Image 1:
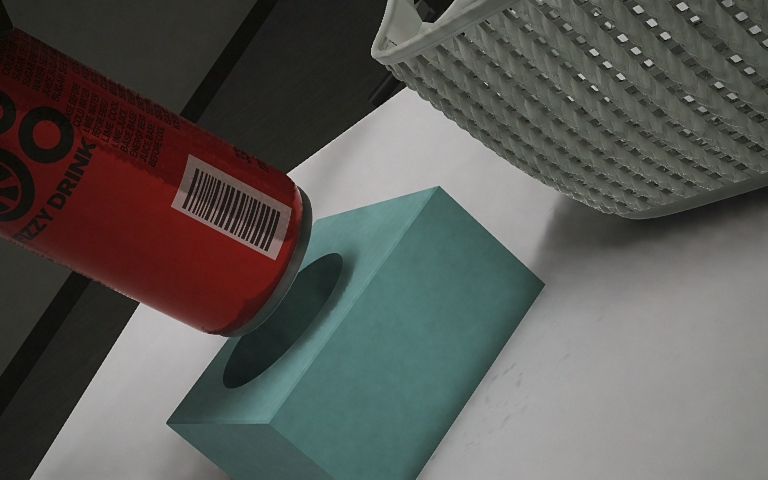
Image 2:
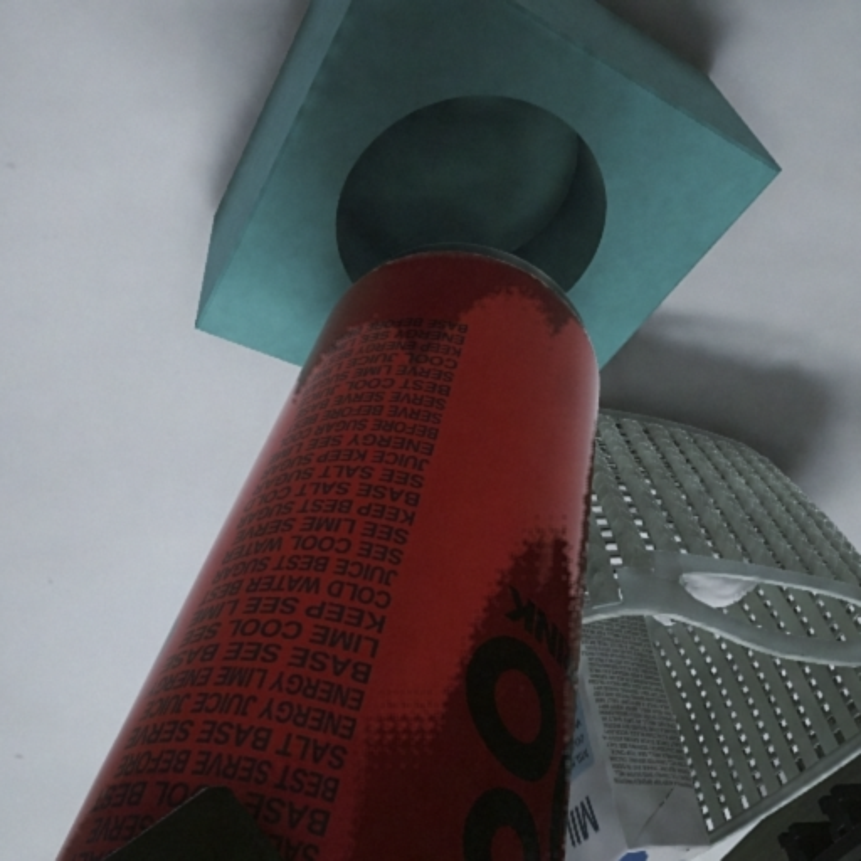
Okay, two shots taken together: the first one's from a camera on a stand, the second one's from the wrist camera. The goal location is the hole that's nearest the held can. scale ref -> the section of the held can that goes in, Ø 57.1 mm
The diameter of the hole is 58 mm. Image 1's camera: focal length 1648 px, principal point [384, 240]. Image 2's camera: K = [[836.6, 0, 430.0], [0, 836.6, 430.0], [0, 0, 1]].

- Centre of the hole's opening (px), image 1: [282, 319]
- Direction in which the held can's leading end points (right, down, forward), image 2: [0.19, -0.66, 0.73]
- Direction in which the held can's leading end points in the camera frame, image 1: [0.79, 0.43, 0.45]
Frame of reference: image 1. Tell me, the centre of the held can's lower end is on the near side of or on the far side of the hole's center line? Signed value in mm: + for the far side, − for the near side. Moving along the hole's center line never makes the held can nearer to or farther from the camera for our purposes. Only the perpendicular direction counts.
-14.1
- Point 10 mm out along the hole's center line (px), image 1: [260, 300]
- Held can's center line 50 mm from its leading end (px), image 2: [414, 528]
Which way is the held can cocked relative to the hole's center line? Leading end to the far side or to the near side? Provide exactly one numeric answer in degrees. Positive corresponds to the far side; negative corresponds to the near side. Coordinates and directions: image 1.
10.3
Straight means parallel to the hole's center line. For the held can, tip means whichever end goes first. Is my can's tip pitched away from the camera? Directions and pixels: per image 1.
Yes.
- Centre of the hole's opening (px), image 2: [471, 229]
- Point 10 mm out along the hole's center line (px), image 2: [477, 255]
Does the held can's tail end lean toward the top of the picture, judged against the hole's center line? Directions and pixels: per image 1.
No
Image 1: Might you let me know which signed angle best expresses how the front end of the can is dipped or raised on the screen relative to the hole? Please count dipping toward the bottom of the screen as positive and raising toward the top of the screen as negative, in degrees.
-13.0°
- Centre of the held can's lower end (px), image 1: [265, 263]
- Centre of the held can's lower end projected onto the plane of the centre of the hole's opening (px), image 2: [453, 295]
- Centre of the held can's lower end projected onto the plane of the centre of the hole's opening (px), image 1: [311, 303]
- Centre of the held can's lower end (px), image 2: [463, 352]
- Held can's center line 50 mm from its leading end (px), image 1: [132, 195]
